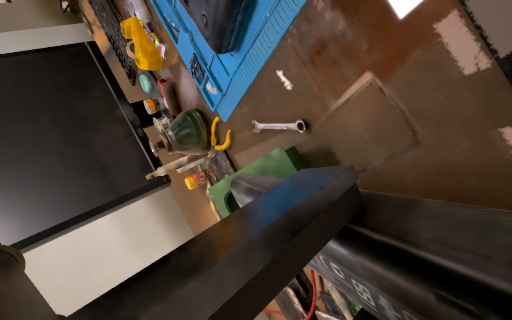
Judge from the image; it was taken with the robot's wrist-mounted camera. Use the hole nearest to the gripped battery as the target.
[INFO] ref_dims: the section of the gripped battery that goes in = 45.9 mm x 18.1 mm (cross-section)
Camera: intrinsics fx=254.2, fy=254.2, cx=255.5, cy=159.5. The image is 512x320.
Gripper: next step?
Swing the gripped battery's rear end 18° left and 9° up in the image, pivoting on its leading end. Move the gripped battery 4.8 mm left and 12.1 mm down in the image. Then slide it straight in.
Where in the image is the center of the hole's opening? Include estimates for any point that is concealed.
[242, 213]
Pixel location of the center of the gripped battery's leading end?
[247, 199]
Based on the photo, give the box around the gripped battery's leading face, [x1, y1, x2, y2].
[230, 173, 268, 226]
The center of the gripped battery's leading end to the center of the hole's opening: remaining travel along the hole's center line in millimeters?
Can't tell exactly from nearly end-on: about 0 to 23 mm. A look from the side would help.
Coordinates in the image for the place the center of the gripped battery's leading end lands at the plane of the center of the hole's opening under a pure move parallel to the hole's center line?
[247, 199]
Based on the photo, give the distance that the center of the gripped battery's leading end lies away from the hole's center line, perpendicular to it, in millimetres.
13.0
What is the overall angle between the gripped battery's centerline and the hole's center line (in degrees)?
20
